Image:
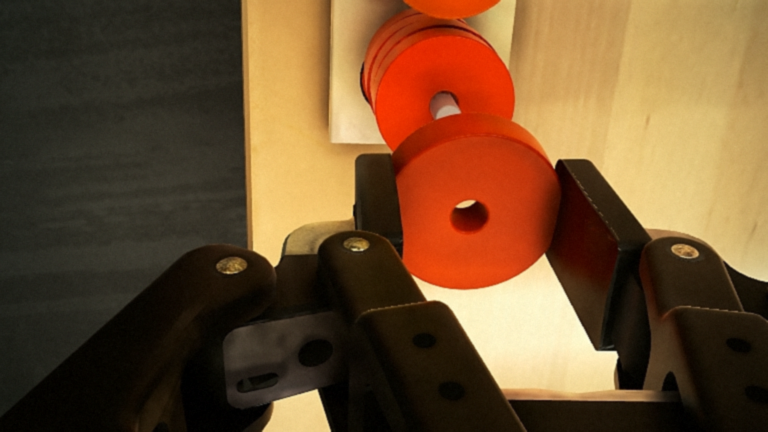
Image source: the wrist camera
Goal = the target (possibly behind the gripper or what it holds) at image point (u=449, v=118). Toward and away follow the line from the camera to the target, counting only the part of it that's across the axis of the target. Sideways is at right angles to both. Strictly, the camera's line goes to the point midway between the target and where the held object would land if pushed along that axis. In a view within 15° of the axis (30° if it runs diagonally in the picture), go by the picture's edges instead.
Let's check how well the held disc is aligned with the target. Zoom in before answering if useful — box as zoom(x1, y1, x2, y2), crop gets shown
zoom(320, 10, 600, 290)
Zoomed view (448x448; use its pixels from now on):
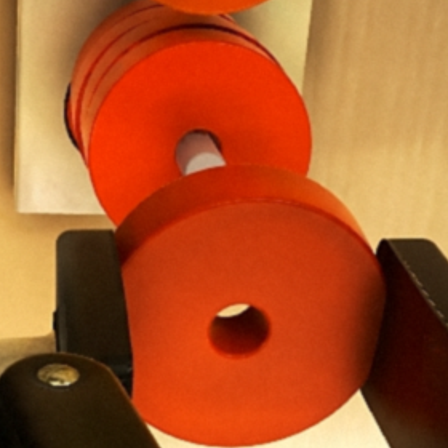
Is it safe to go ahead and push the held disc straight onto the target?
Not yet. Tilt the held disc's back end 4.6° right and 5.3° toward the camera, pivoting on its leading end. Shift the held disc 4 mm right and 4 mm toward the camera. Then guide it straight on.
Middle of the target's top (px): [206, 173]
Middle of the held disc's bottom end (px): [232, 290]
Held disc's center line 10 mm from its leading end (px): [244, 330]
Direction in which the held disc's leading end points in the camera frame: [-0.06, -0.52, 0.85]
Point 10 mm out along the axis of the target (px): [217, 193]
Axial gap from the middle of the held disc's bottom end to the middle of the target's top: 35 mm
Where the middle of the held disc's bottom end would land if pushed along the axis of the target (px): [192, 206]
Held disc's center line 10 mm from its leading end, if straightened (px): [247, 321]
